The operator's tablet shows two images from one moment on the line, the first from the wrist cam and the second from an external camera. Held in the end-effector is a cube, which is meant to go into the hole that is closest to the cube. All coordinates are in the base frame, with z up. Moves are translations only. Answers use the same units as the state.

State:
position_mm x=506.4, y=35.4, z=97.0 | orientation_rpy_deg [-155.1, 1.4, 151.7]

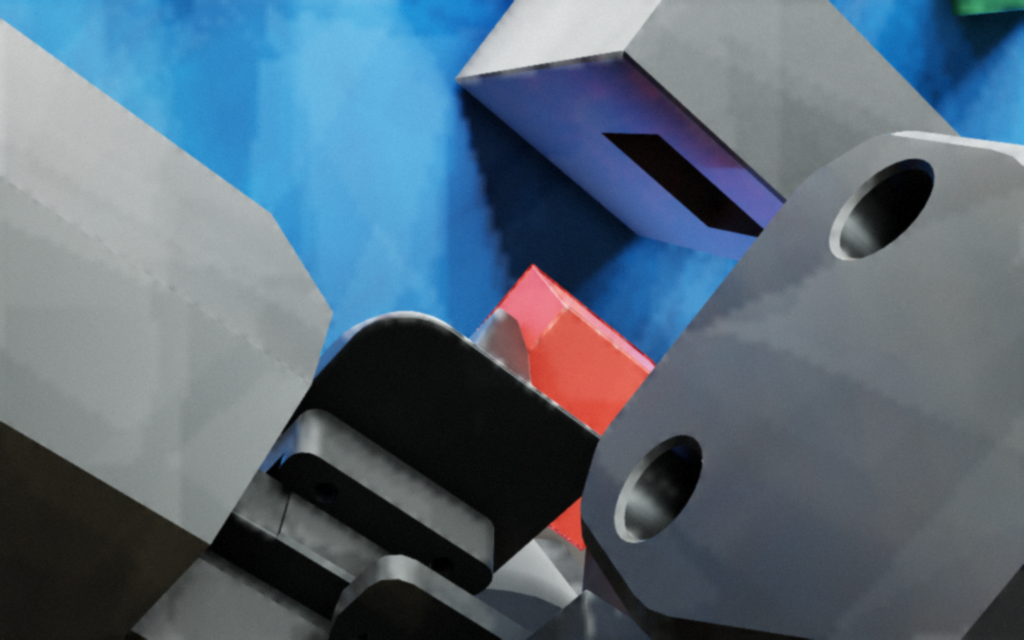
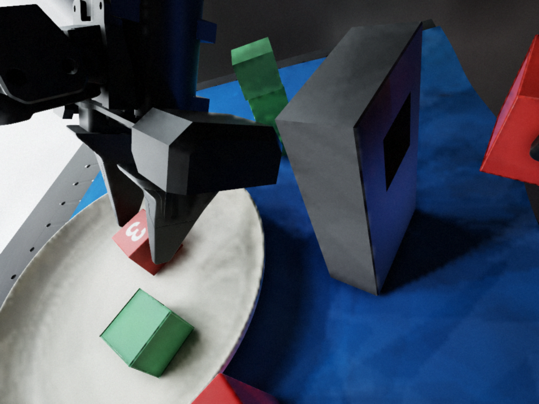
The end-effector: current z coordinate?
97.0
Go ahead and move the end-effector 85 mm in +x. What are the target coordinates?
x=591.4, y=35.4, z=97.0
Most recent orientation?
[-155.1, 1.4, 151.7]
